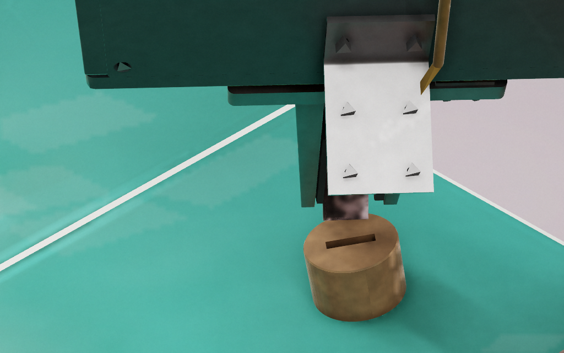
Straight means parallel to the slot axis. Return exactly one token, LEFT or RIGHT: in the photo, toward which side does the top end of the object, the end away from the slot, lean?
RIGHT

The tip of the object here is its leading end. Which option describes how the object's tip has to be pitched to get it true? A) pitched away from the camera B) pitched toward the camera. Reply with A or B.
A

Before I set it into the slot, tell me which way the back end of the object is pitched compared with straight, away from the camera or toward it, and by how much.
Away from the camera by 20°

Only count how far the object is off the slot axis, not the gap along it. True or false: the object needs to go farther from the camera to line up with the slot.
False
